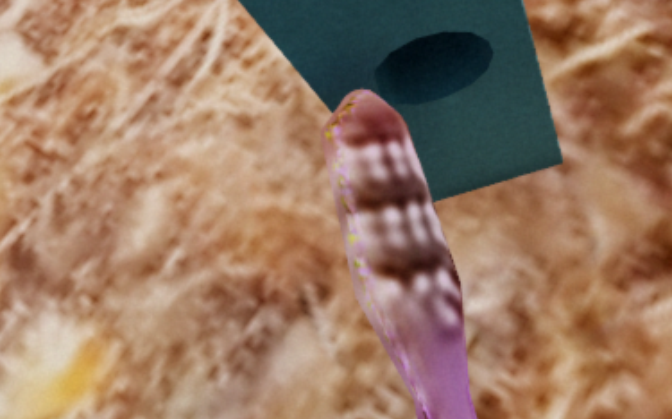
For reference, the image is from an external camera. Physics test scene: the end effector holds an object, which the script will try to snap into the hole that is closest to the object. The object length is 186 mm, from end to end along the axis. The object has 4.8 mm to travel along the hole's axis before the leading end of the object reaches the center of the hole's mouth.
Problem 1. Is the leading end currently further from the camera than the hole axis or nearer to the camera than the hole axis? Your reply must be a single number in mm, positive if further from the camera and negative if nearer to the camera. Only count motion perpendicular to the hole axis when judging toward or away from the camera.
-5.1
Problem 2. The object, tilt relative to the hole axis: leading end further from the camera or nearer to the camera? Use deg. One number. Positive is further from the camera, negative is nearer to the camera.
-0.3
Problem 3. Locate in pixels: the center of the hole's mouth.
(430, 70)
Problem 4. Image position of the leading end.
(357, 102)
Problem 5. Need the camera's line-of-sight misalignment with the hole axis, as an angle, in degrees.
61.3°
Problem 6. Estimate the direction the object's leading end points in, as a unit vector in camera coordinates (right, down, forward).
[-0.20, -0.86, 0.46]
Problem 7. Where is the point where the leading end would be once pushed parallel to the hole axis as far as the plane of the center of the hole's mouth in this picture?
(350, 72)
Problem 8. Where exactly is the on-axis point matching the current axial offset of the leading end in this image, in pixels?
(438, 99)
